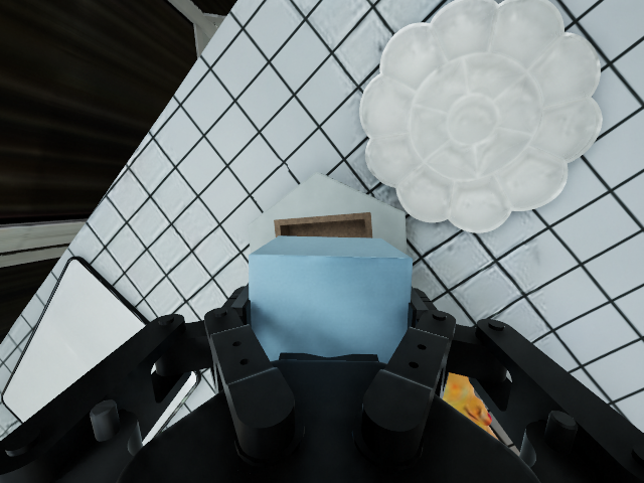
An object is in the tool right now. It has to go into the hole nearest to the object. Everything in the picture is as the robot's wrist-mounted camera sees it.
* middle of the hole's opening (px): (324, 265)
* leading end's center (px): (328, 287)
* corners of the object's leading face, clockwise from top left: (278, 235), (382, 238), (377, 336), (278, 333)
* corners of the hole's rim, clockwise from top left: (279, 225), (365, 219), (371, 306), (288, 306)
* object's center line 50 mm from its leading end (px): (328, 315)
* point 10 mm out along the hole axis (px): (321, 267)
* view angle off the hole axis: 19°
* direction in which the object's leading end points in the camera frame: [0.02, -0.13, 0.99]
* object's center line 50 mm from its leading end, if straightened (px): (309, 315)
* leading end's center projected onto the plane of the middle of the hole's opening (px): (339, 271)
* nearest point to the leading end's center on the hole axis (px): (311, 278)
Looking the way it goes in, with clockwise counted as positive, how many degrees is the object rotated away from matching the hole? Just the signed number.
+6
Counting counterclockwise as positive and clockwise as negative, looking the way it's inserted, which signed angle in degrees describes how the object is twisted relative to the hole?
-6°
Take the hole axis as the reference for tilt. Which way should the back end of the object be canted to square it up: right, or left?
It should be canted left.
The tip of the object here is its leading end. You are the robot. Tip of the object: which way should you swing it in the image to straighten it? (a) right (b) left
a
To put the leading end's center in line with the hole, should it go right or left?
left
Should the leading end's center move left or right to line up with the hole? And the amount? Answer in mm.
left, 12.9 mm
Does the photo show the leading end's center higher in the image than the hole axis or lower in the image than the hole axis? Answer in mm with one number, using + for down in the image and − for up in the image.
+5.2
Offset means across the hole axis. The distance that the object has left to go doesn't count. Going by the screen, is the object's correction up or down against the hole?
The correction is up on the screen.
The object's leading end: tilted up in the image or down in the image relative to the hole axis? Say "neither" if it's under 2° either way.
neither
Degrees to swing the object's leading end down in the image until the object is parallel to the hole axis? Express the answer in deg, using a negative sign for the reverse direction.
-1
